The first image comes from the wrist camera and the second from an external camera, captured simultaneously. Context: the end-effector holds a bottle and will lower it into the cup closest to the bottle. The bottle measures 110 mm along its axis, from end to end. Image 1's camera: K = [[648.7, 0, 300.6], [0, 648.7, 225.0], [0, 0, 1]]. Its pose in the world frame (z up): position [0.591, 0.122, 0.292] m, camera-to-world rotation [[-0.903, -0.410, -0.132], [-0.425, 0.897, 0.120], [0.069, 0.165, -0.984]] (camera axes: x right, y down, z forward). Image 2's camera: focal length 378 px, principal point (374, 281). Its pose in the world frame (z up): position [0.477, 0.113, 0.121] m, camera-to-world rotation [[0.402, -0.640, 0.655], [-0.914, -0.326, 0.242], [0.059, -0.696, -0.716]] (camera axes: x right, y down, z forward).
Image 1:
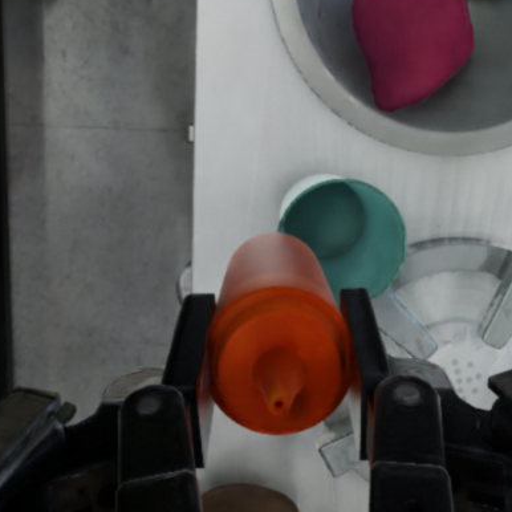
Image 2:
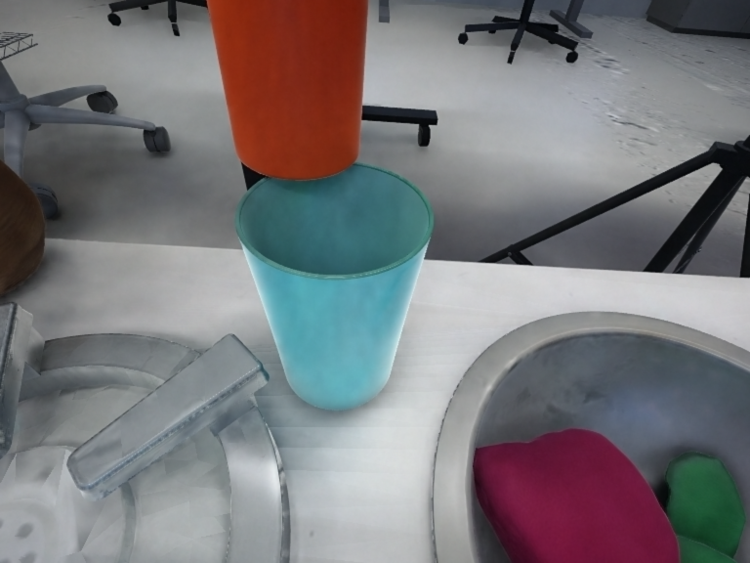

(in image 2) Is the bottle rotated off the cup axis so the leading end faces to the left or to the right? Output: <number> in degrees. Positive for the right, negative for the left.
-1
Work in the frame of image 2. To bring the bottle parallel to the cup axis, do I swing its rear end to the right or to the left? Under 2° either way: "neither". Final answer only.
neither
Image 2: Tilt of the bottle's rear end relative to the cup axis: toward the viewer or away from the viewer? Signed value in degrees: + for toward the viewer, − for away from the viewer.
-1
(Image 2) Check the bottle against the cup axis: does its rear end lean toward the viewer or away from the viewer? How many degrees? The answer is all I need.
Away, 1°
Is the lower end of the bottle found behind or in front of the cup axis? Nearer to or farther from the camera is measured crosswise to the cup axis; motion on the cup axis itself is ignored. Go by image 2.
Behind
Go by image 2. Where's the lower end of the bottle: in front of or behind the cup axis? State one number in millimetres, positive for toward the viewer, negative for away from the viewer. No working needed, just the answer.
-25
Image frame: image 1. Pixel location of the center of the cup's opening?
(341, 244)
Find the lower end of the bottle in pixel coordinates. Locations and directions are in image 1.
(273, 278)
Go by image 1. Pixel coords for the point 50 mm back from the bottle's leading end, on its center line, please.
(276, 319)
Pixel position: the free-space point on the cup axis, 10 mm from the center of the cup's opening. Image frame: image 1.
(345, 250)
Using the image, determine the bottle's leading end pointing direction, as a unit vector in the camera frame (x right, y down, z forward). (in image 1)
[-0.06, -0.14, 0.99]
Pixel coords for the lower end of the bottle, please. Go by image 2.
(299, 151)
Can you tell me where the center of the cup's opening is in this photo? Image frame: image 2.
(336, 208)
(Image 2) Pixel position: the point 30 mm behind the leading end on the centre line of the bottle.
(291, 24)
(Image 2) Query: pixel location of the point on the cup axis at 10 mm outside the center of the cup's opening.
(336, 171)
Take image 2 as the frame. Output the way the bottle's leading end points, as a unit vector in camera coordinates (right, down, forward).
[-0.08, 0.70, 0.70]
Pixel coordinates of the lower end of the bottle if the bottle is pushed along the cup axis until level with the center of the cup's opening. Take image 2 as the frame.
(300, 157)
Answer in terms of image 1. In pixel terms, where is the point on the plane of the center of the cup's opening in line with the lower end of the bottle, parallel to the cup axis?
(273, 277)
